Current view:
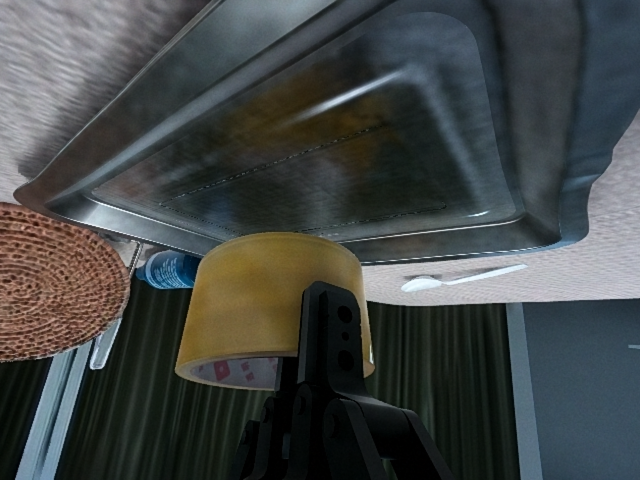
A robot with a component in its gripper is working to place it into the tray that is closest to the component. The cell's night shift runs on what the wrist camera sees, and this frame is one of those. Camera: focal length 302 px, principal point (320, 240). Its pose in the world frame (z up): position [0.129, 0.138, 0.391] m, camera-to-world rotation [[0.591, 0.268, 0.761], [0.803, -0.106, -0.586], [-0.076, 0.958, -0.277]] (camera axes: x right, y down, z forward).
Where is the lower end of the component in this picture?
(281, 279)
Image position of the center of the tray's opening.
(286, 227)
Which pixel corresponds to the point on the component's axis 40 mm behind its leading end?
(278, 350)
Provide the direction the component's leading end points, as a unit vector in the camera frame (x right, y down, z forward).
[-0.03, -0.82, 0.57]
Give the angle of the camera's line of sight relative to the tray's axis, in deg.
72 degrees
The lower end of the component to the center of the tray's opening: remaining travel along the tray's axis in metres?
0.0251 m
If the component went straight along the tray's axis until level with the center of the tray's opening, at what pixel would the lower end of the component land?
(285, 237)
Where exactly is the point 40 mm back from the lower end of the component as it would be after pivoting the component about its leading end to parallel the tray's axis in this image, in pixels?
(273, 352)
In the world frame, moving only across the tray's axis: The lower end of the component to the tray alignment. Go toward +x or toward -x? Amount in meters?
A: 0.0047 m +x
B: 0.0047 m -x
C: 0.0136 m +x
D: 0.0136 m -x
D
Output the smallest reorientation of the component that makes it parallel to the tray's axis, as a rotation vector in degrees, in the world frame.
[16, 12, 0]
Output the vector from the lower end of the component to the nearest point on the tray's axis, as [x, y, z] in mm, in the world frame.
[-13.6, 13.0, 0.0]
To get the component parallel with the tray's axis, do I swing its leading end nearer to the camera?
yes
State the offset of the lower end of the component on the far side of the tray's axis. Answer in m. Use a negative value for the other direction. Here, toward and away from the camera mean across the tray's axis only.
0.0188
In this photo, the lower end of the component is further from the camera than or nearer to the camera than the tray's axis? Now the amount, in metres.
further, 0.0188 m
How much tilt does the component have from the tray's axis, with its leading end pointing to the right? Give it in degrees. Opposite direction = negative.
-3
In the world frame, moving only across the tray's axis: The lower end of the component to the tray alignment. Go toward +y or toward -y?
+y
